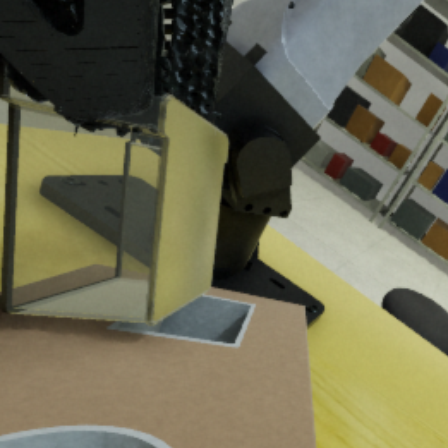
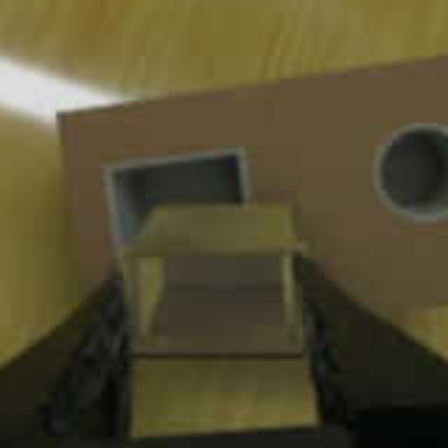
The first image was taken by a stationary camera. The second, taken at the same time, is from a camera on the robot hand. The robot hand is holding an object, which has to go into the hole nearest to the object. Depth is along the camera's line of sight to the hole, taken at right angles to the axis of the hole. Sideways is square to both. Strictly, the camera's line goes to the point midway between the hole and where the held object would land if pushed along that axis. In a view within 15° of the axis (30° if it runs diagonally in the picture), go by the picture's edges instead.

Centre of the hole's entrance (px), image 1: (198, 313)
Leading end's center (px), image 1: (130, 301)
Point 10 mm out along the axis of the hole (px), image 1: (206, 286)
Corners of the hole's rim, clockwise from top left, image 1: (116, 327), (170, 289), (251, 305), (234, 344)
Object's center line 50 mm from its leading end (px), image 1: (145, 125)
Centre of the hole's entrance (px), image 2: (179, 203)
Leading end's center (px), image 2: (223, 245)
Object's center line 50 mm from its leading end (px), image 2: (215, 297)
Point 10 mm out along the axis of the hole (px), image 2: (175, 206)
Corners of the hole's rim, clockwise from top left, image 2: (111, 170), (237, 153), (249, 237), (122, 252)
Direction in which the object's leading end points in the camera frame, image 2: [0.12, -0.17, 0.98]
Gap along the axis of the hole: 4.7 mm
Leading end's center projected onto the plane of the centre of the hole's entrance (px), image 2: (224, 243)
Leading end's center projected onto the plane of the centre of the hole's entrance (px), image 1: (126, 316)

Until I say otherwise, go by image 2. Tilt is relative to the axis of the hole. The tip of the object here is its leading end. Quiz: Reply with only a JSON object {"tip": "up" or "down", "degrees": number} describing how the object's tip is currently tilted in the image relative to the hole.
{"tip": "up", "degrees": 8}

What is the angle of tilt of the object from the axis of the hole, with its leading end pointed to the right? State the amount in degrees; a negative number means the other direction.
-1

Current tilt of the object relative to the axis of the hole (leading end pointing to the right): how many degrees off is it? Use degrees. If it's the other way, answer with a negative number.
-1

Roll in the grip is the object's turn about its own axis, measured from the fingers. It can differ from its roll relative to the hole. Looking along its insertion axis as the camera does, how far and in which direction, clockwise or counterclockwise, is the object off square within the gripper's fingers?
It's 5° clockwise off square in the fingers.

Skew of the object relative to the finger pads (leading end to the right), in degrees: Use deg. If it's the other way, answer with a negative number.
1

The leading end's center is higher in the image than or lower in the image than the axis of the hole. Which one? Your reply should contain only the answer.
Lower

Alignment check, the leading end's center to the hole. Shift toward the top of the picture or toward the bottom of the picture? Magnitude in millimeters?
Up, 13.1 mm

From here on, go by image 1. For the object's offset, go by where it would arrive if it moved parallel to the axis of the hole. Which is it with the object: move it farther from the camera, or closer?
Move it farther from the camera, 9.6 mm.

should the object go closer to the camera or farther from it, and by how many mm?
farther from the camera, 9.6 mm
